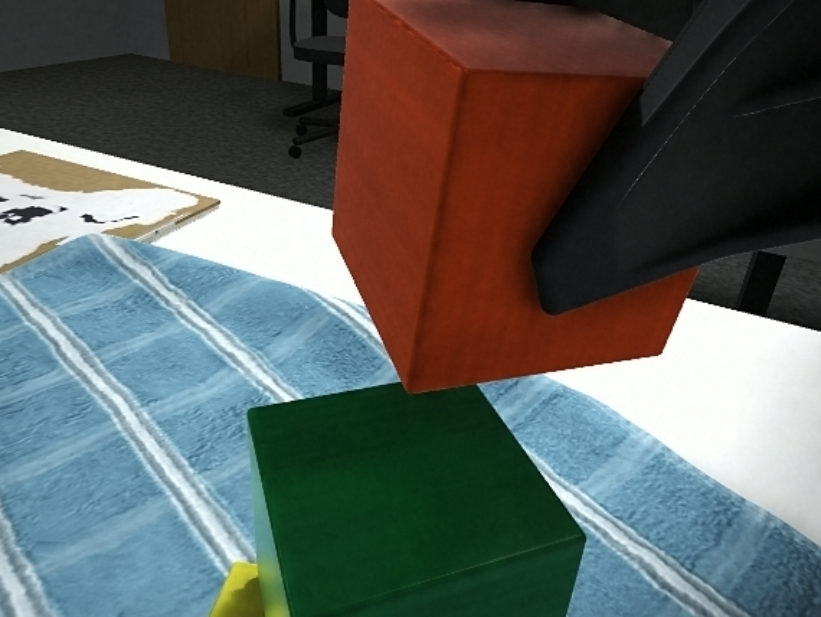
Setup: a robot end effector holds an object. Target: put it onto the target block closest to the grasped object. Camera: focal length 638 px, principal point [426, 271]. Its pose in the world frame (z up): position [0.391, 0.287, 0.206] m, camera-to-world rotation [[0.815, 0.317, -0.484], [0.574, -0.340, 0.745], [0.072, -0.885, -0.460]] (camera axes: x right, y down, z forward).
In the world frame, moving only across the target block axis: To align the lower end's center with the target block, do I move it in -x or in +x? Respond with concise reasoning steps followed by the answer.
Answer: Move right ≈ -12.2 mm, along [0.86, 0.50, 0.00]
Move away from the camera ≈ -22.5 mm, along [-0.50, 0.86, 0.00]
x: -12.2 × 0.86 + -22.5 × -0.5 = 0.8 mm
=> +x

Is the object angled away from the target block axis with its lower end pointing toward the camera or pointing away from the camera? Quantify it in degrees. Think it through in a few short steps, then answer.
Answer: If it were straight, the object would be seen about 61° from end-on
It's seen about 58° from end-on
Its top leans 61 - 58 = 3° toward the camera, so its lower end points away from the camera
=> Away, 3°

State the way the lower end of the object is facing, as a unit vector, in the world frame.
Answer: [-0.11, 0.02, -0.99]

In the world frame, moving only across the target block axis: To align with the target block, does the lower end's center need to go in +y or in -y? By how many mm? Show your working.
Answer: Move right ≈ -12.2 mm, along [0.86, 0.50, 0.00]
Move away from the camera ≈ -22.5 mm, along [-0.50, 0.86, 0.00]
y: -12.2 × 0.5 + -22.5 × 0.86 = -25.4 mm
=> -y, 25.4 mm

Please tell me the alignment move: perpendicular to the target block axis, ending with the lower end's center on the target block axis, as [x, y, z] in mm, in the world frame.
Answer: [0.7, -25.6, 0.0]

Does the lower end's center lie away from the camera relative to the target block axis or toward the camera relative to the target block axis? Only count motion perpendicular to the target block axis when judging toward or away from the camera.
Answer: Away

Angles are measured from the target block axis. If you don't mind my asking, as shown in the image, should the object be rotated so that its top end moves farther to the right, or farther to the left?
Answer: Its top end should move 5° farther to the left.

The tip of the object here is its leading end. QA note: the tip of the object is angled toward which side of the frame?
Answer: Left
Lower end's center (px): [483, 291]
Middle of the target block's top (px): [401, 465]
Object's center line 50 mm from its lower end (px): [544, 29]
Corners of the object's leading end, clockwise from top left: [330, 235], [532, 225], [663, 357], [406, 397]
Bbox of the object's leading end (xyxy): [330, 225, 663, 397]
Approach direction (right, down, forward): [-0.07, 0.89, 0.46]
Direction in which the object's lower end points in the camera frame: [-0.14, 0.84, 0.52]

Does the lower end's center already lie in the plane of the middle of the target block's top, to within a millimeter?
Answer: No
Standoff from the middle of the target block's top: 26.0 mm
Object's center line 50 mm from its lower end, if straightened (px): [518, 23]
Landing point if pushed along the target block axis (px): [470, 396]
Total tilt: 6°
